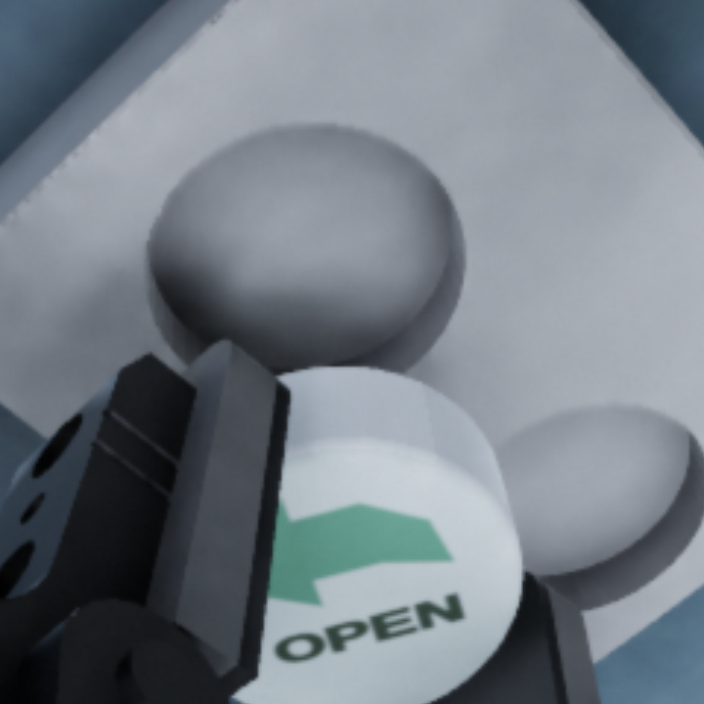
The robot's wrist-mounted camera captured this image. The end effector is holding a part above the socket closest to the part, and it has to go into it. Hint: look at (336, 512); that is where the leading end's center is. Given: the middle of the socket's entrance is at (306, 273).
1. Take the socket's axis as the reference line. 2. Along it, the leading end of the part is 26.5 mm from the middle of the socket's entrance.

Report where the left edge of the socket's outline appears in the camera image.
(147, 300)
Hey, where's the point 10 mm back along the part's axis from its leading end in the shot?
(342, 573)
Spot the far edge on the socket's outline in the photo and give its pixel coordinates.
(329, 404)
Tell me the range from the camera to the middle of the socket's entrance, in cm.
13.7 cm
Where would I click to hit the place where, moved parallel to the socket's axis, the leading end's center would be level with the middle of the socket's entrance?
(312, 366)
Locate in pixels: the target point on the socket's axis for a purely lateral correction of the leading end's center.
(331, 410)
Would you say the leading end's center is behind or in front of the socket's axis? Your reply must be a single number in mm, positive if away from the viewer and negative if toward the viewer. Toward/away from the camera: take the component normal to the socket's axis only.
+12
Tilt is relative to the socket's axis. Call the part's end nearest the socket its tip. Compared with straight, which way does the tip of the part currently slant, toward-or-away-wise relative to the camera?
Away from the camera
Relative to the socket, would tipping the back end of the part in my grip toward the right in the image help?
Yes
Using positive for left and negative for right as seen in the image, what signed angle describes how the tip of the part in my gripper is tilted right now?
-2°
